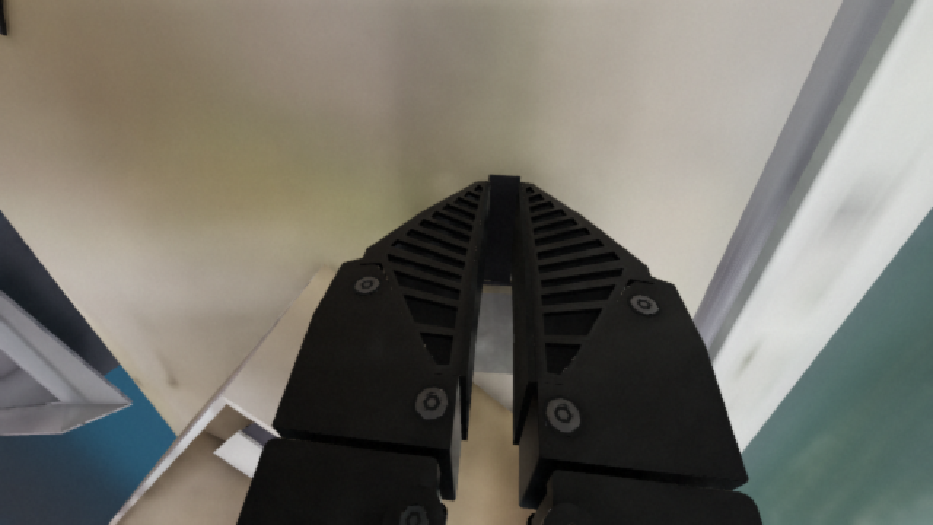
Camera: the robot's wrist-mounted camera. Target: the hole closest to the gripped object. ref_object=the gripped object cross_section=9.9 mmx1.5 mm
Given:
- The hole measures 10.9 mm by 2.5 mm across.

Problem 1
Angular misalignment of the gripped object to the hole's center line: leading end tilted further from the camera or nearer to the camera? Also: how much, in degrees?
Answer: nearer, 3.6°

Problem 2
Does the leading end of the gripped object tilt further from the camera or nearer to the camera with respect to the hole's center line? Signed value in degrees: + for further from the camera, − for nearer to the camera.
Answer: -3.6

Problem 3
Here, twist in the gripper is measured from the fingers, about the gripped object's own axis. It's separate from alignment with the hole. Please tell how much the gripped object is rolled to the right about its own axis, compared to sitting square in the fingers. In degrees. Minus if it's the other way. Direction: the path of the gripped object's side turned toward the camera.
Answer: -8.7

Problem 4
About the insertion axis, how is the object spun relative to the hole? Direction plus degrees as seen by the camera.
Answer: CW 10.7°

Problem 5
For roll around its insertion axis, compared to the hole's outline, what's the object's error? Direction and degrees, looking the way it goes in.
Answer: Clockwise 10.7°
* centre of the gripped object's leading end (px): (497, 280)
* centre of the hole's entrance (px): (496, 283)
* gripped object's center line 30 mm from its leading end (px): (503, 200)
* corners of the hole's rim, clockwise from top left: (481, 280), (511, 282), (511, 285), (481, 284)
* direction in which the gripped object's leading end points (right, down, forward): [-0.02, 0.90, 0.43]
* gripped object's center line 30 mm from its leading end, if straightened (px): (502, 201)
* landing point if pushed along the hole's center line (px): (496, 283)
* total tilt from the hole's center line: 3.6°
